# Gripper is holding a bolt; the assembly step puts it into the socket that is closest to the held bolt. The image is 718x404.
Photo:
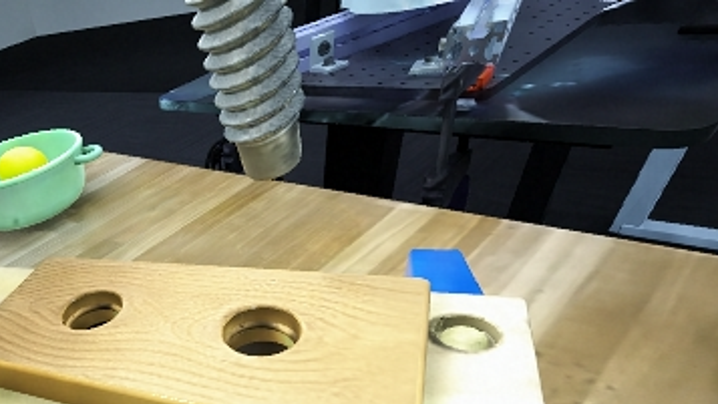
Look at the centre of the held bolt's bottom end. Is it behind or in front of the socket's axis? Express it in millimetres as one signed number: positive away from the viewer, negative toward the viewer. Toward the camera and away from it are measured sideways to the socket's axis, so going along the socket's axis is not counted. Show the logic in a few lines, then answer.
Leading end at (273, 165), socket at (260, 329)
Gap along the axis ≈ 25.3 mm
Pushed straight in, it lands at (274, 298)
Its miss has a component of 29.9 px away from the viewer
Scale that way ≈ 3.35 px/mm
Offset = 29.9 / 3.35 = 8.9 mm
So: 8.9
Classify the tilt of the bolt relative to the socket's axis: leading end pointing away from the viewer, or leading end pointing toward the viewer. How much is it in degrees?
away, 9 deg
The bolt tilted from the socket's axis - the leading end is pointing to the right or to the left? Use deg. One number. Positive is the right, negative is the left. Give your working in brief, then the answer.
Leading end at (273, 165)
20 mm back along its center line: (241, 20)
If it were straight, that would be at (271, 2)
The difference has a component of 30.8 px to the left
At about 8.71 px/mm, that's 30.8 / 8.71 = 3.5 mm
Its rear end leans asin(3.5 / 20) = 10° that way, so its leading end points to the right
So: 10
